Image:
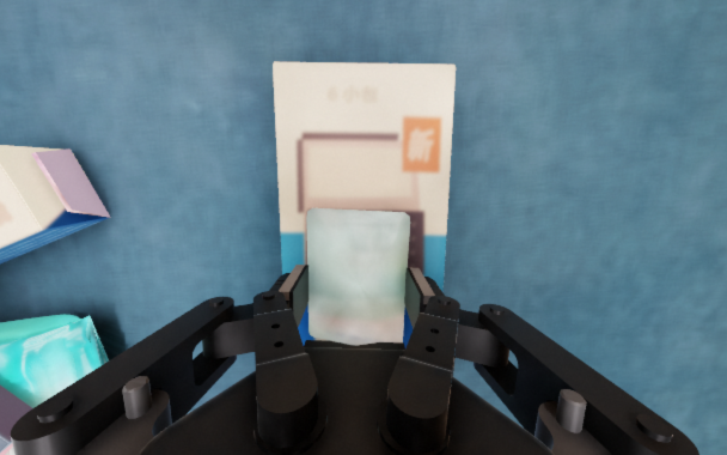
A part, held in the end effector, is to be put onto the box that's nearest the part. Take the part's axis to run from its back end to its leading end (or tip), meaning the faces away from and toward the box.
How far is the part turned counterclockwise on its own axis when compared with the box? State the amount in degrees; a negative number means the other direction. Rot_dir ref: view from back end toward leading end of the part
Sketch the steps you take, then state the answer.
Across its leading end, its midline runs from [307, 281] to [405, 283]
Matched to the box, that would run from [307, 282] to [405, 282]
So it's rolled about 1° clockwise
So: -1

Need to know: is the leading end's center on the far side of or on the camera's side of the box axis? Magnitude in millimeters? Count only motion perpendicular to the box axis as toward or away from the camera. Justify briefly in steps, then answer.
Leading end at [356, 282], box at [363, 259]
Gap along the axis ≈ 3.7 mm
Pushed straight on, it lands at [356, 279]
Its miss has a component of 20.3 px away from the camera
Scale that way ≈ 1.64 px/mm
Offset = 20.3 / 1.64 = 12.4 mm
So: 12.4 mm to the far side
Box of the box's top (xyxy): [271, 60, 458, 417]
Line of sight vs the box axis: 19 degrees
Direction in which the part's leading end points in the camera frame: [0.00, -0.16, 0.99]
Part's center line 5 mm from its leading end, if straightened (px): [356, 286]
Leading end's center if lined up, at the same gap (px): [363, 261]
